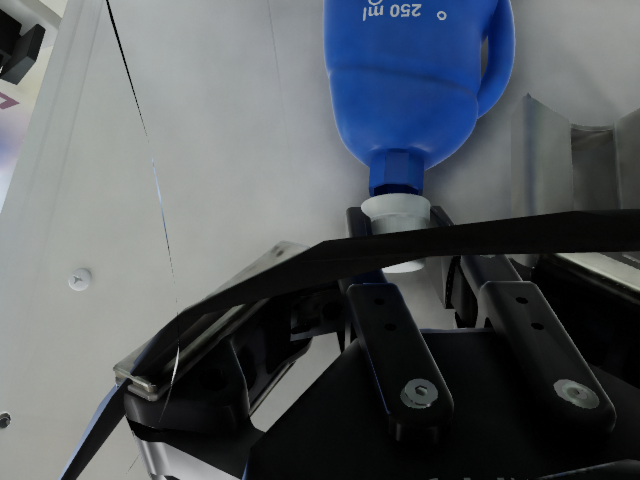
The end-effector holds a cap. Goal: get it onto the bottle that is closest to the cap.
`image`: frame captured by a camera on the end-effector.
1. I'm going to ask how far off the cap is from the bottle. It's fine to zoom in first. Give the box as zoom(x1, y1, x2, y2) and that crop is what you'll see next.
zoom(300, 150, 460, 310)
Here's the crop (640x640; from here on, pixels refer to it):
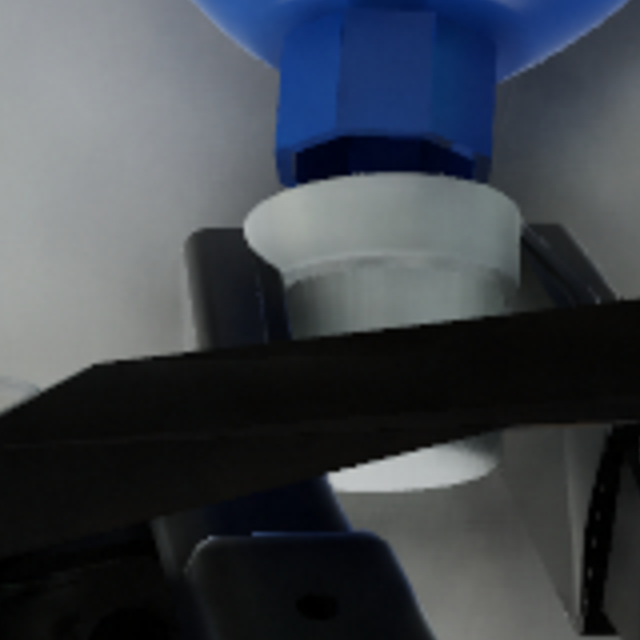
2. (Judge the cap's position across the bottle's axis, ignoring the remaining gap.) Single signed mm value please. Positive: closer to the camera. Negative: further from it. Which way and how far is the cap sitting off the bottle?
-6.5
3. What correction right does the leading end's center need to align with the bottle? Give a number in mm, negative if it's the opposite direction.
-0.2
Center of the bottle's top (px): [381, 171]
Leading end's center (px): [380, 219]
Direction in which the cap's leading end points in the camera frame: [-0.01, -0.96, 0.27]
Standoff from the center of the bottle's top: 2.2 mm
